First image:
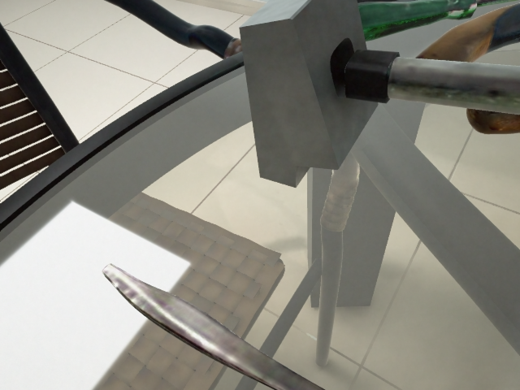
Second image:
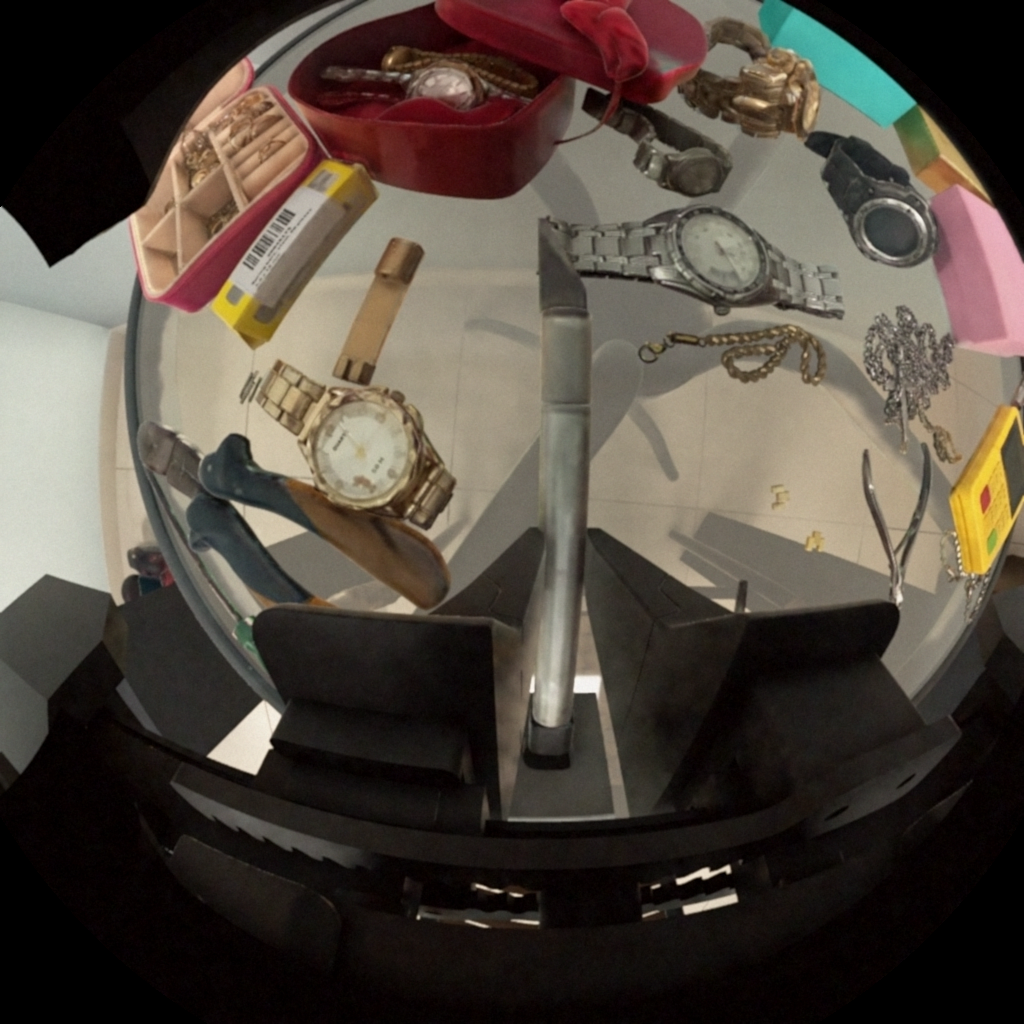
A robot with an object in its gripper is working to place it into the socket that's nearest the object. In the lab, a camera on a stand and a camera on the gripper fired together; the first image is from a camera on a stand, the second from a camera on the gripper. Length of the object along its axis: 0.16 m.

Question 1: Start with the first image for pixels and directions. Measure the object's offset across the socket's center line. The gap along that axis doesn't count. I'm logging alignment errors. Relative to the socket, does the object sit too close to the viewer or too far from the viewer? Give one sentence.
It sits too far from the viewer.
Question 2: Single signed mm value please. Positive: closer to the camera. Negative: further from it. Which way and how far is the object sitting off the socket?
-0.6
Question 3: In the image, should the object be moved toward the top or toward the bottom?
Top
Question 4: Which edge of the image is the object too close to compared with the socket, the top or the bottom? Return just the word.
bottom
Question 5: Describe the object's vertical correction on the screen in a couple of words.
Move it up
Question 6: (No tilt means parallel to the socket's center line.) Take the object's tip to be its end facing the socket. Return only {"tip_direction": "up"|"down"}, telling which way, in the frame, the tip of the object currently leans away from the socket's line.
{"tip_direction": "up"}
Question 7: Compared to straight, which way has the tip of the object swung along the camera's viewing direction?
Toward the camera
